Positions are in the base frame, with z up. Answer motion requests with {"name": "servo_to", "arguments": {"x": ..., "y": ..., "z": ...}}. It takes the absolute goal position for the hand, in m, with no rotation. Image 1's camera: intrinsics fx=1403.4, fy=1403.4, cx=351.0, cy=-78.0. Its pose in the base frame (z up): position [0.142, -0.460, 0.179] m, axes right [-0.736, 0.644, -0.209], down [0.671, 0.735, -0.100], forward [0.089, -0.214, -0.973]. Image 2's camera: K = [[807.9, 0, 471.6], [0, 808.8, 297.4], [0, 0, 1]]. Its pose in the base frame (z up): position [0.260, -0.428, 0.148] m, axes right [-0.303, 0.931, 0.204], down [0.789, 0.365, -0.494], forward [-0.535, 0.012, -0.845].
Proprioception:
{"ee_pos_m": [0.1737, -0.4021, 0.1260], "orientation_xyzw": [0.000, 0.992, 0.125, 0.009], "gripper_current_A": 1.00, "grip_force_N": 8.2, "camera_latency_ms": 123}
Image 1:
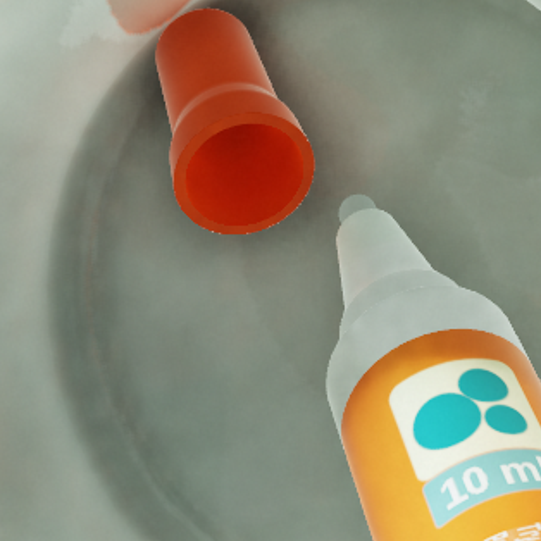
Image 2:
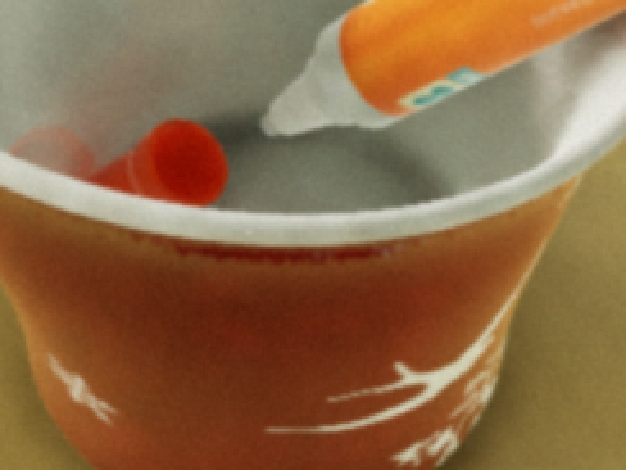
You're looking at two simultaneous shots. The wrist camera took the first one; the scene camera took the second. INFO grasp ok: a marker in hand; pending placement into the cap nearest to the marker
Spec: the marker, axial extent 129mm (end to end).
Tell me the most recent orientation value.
[0.000, 0.992, 0.125, 0.009]
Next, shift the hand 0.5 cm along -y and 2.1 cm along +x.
{"name": "servo_to", "arguments": {"x": 0.1947, "y": -0.4071, "z": 0.1260}}
